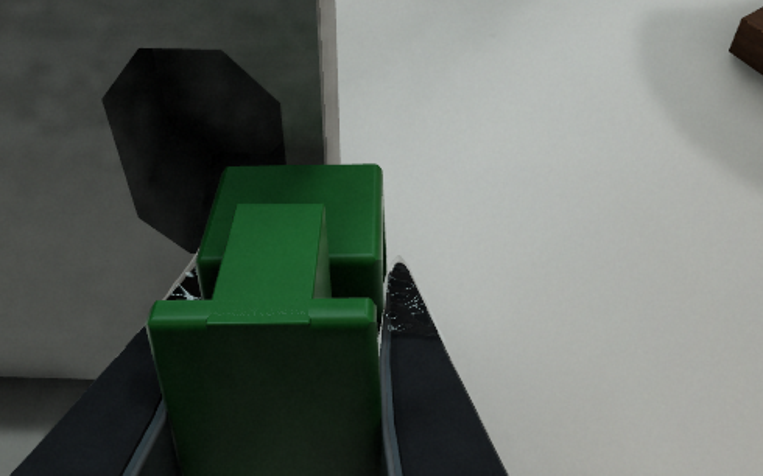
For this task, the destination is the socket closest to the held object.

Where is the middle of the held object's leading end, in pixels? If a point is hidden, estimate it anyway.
(309, 237)

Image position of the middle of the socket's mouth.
(203, 164)

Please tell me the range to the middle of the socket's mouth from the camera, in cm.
11.7 cm

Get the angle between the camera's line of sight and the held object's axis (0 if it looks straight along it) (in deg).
44°

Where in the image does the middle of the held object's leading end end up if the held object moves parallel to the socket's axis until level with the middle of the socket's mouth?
(312, 205)

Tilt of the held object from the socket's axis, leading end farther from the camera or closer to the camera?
Farther

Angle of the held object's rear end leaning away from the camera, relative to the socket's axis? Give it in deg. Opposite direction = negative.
-13

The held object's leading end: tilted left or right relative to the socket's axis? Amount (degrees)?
Right, 3°

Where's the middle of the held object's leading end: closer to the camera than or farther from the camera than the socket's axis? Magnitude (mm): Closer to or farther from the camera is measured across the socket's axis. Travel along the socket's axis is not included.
Farther, 6.3 mm

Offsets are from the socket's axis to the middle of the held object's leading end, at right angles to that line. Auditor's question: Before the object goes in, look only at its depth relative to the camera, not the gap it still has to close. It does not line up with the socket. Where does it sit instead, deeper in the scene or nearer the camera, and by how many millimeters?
Deeper in the scene, 6.3 mm

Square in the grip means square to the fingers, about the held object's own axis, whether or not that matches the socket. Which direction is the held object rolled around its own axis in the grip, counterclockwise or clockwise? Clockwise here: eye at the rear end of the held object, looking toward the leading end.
Counterclockwise

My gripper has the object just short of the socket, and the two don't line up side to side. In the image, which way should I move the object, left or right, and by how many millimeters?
Left, 16.6 mm

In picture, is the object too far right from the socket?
Yes

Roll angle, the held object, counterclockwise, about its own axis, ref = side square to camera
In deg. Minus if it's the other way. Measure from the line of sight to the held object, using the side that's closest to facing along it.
10
